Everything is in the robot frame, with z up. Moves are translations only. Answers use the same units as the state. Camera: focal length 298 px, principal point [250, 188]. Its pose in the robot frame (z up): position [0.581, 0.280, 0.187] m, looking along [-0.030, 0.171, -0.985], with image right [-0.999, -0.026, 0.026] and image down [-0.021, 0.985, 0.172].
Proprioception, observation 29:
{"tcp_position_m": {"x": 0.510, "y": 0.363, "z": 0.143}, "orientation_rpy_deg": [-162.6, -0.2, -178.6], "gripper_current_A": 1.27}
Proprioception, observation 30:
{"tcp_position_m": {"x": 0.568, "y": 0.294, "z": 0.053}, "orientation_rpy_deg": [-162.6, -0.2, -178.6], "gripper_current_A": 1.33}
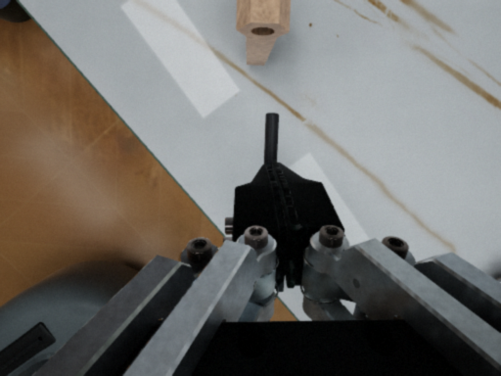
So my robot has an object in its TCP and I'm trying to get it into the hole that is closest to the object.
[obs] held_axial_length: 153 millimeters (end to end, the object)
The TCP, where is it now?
{"x": 0.568, "y": 0.294, "z": 0.053}
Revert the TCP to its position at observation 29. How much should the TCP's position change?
{"x": -0.058, "y": 0.069, "z": 0.090}
